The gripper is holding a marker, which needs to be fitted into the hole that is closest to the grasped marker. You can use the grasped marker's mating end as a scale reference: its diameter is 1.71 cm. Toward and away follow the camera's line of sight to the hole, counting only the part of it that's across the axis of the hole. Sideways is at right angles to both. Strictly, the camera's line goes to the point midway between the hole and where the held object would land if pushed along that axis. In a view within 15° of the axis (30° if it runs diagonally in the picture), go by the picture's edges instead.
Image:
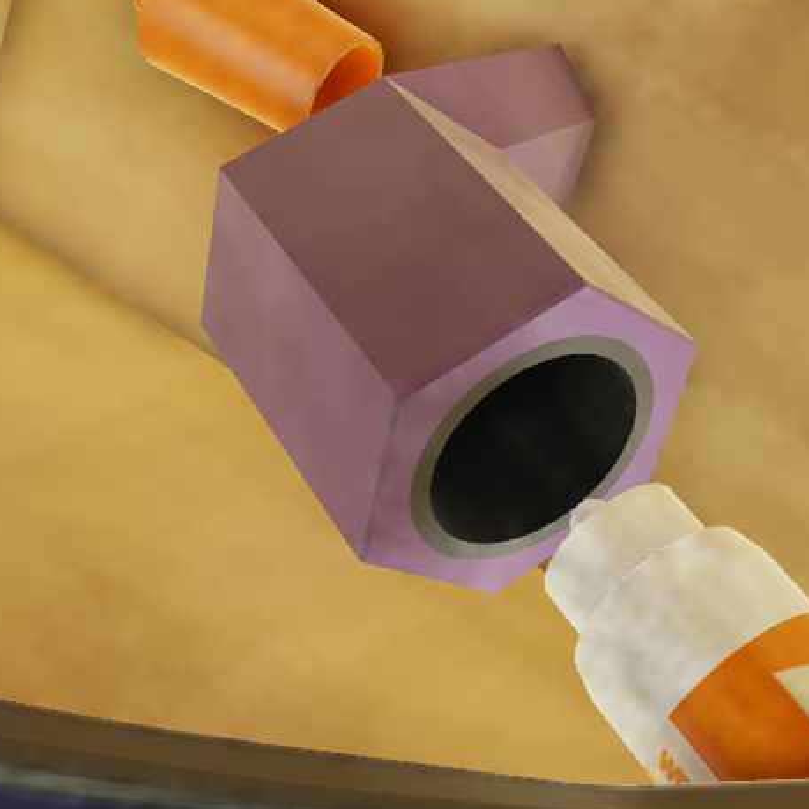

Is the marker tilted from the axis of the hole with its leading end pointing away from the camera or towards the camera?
Towards
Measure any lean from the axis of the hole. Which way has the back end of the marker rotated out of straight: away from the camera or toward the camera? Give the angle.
Away from the camera, 7°
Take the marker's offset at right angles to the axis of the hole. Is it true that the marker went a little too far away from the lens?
No
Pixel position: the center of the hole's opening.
[537, 451]
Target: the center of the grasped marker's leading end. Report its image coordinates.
[580, 506]
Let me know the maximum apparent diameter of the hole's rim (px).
242 px
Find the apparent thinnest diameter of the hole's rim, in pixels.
142 px
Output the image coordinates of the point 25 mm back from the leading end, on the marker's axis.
[784, 749]
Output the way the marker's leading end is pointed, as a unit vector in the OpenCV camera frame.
[-0.59, -0.65, 0.48]
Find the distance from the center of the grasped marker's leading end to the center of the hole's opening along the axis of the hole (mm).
10.2 mm
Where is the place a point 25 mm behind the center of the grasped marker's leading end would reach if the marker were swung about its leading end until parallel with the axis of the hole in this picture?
[774, 738]
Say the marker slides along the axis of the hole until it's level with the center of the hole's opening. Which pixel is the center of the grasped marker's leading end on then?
[514, 427]
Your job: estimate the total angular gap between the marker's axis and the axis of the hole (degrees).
7°
